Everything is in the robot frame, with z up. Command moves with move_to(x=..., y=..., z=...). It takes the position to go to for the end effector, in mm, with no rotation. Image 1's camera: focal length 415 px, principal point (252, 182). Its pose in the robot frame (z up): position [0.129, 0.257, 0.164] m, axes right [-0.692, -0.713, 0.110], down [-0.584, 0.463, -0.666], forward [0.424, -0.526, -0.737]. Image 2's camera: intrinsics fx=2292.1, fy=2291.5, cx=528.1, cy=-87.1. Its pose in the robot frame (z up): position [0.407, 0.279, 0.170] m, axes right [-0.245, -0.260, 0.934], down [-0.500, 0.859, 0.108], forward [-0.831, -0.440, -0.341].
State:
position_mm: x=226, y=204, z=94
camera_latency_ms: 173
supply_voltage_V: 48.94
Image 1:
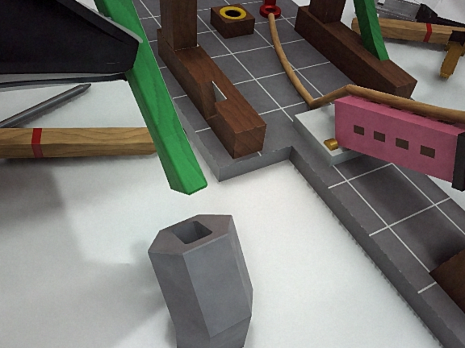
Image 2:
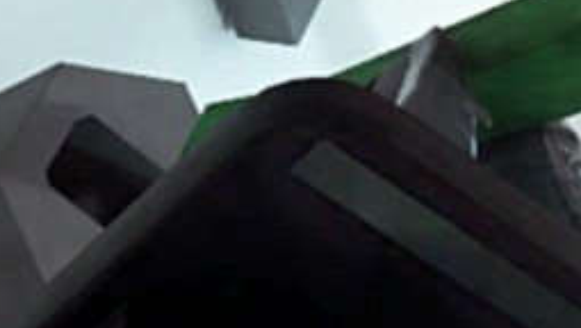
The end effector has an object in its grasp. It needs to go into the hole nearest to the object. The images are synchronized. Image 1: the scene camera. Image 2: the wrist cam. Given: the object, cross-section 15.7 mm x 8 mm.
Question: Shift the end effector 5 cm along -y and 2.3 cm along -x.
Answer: move_to(x=203, y=154, z=94)
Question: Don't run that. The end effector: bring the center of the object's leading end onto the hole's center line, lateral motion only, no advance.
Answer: move_to(x=231, y=205, z=91)
